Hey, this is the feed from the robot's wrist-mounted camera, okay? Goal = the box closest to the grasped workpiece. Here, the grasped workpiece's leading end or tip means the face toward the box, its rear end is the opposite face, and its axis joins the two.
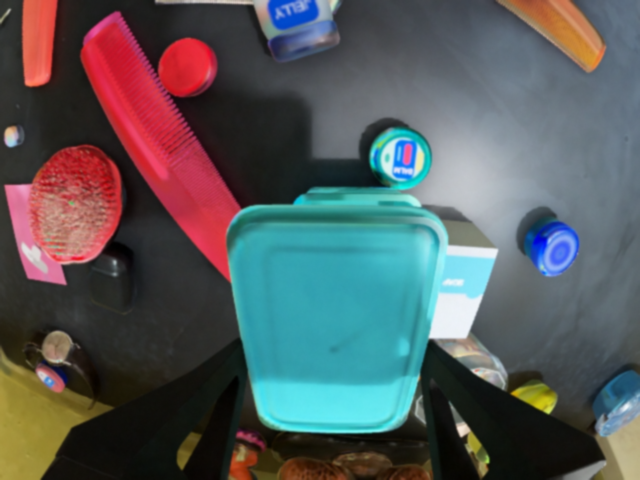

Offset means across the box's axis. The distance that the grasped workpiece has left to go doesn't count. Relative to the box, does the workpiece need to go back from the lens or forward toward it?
Back from the lens, 17.2 mm.

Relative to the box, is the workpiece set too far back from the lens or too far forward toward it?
Too far forward toward the lens, 17.2 mm.

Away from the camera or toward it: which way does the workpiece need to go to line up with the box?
away

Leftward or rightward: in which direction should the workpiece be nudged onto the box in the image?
Rightward

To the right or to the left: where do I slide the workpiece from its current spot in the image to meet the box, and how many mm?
To the right, 10.6 mm

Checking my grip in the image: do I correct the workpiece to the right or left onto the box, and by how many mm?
Right, 10.6 mm
